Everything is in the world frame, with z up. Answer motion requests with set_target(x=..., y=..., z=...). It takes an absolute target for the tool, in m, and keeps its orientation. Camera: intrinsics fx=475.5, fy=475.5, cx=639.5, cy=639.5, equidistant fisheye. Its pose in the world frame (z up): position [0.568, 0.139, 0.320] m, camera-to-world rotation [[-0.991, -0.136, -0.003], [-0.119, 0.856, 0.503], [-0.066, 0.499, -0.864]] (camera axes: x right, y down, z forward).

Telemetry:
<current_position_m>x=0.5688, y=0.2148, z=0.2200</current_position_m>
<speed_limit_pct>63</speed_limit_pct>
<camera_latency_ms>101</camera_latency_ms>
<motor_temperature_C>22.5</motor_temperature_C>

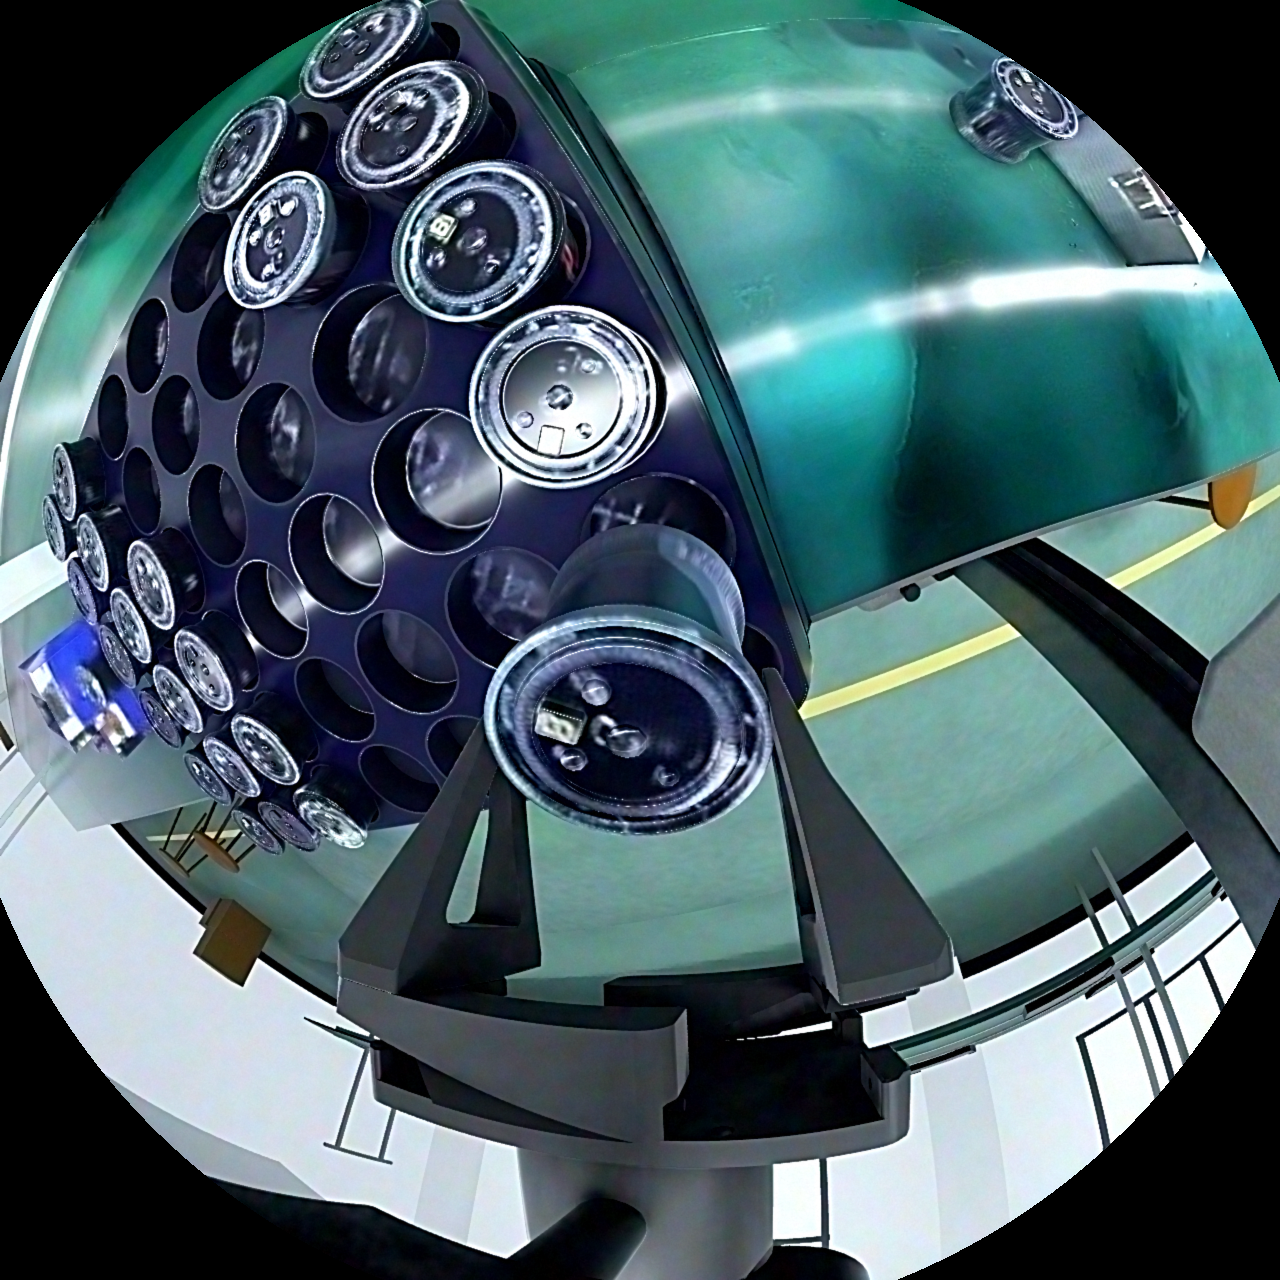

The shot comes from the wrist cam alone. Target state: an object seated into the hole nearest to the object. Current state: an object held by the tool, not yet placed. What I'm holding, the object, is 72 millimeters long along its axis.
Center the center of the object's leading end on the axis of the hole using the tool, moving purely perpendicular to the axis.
set_target(x=0.5683, y=0.2094, z=0.2200)
